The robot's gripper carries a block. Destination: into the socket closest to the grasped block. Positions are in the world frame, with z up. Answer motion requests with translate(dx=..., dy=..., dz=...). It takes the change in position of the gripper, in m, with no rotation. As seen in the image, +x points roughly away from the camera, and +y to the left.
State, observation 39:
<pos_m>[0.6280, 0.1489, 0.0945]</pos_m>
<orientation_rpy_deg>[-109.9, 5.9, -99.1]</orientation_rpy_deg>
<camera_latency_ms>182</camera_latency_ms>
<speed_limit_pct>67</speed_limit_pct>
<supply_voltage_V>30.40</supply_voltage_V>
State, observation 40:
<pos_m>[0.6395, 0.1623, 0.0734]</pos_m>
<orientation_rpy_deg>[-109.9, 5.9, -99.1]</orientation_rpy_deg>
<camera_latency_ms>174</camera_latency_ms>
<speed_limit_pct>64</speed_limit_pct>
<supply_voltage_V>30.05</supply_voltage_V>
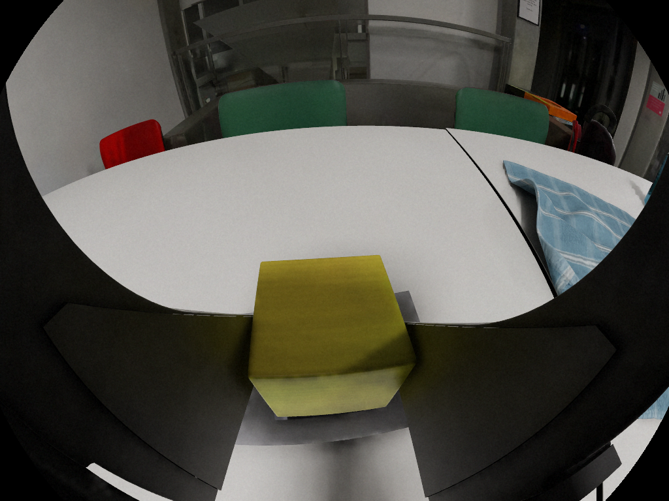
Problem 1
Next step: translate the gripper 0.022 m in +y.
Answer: translate(dx=0.0000, dy=0.0220, dz=0.0000)
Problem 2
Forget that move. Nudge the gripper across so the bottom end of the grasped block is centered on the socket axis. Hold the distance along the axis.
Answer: translate(dx=0.0037, dy=0.0023, dz=0.0000)
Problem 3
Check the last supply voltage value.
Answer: 30.05 V
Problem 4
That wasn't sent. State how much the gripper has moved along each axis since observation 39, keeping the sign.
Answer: [0.0115, 0.0134, -0.0211]
